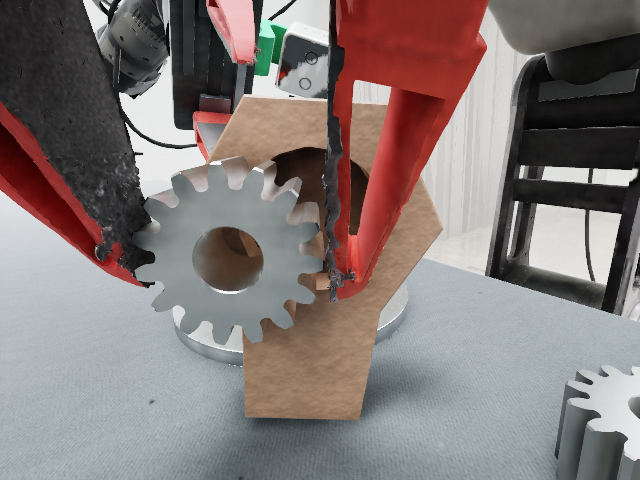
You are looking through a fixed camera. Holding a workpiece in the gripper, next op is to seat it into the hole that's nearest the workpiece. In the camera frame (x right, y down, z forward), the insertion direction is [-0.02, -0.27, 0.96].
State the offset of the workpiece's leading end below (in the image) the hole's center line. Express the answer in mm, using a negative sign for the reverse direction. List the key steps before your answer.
Leading end at (248, 231), hole at (311, 222)
Gap along the axis ≈ 3.1 mm
Pushed straight in, it lands at (250, 229)
Its miss has a component of 6.1 px down in the image
Scale that way ≈ 3.31 px/mm
Offset = 6.1 / 3.31 = 1.8 mm
So: 1.8
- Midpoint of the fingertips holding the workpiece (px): (240, 269)
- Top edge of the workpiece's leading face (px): (244, 155)
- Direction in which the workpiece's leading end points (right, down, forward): [-0.01, -0.27, 0.96]
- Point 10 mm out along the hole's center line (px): (311, 231)
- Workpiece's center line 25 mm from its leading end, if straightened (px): (229, 259)
